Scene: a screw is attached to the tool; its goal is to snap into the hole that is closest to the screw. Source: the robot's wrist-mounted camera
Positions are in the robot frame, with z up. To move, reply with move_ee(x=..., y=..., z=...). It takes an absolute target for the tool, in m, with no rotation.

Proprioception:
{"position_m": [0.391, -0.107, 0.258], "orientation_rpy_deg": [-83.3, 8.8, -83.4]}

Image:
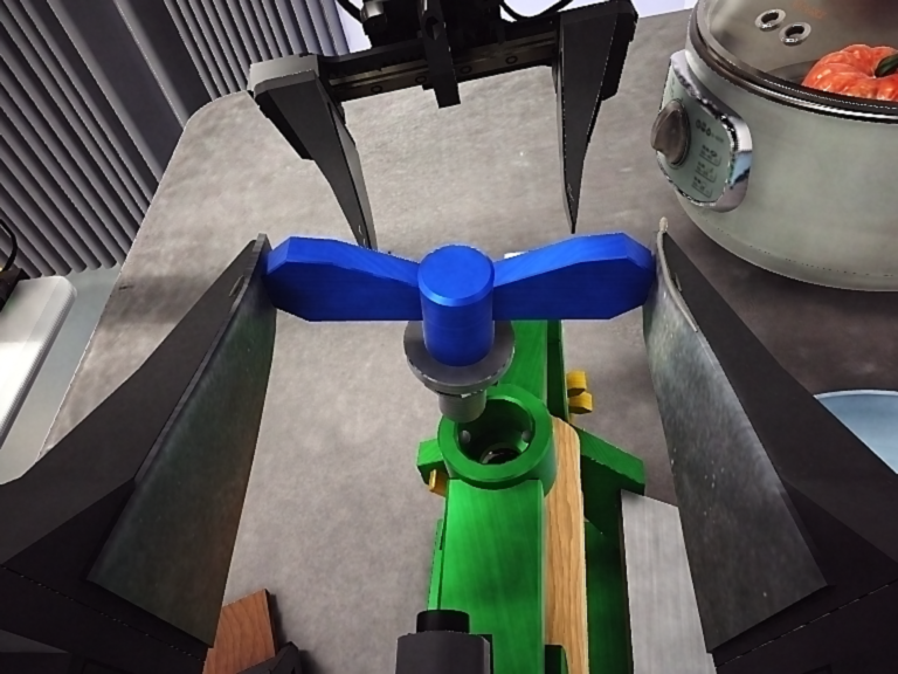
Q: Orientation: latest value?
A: [-83.3, 8.8, -83.4]
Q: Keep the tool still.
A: move_ee(x=0.391, y=-0.107, z=0.258)
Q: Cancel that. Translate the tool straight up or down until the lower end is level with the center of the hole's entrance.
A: move_ee(x=0.391, y=-0.107, z=0.250)
